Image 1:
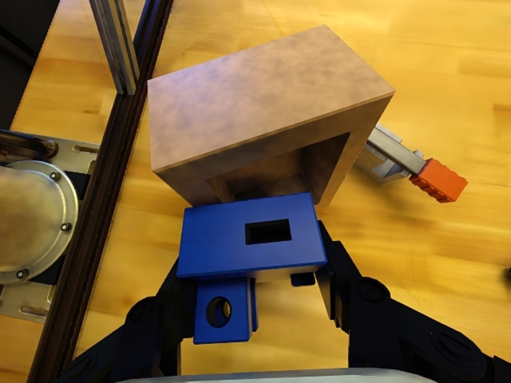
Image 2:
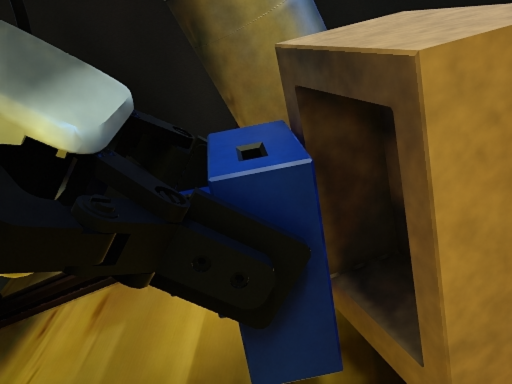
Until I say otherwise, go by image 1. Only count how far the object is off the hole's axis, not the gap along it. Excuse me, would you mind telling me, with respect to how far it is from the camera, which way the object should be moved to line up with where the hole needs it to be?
Nearer the camera
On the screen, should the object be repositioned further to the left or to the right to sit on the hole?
It should be repositioned further to the right.
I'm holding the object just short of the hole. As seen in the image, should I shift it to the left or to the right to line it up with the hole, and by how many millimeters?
To the right, 21 mm
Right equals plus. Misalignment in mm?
-21 mm
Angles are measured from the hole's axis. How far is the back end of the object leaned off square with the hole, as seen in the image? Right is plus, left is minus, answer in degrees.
-12.6°
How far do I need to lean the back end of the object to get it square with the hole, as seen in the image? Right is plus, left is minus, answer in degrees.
12.6°
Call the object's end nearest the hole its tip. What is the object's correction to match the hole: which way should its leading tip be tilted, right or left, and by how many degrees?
Left, 12.6 degrees
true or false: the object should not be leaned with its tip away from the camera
true
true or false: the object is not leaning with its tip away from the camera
false
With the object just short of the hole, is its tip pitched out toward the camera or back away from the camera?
Back away from the camera
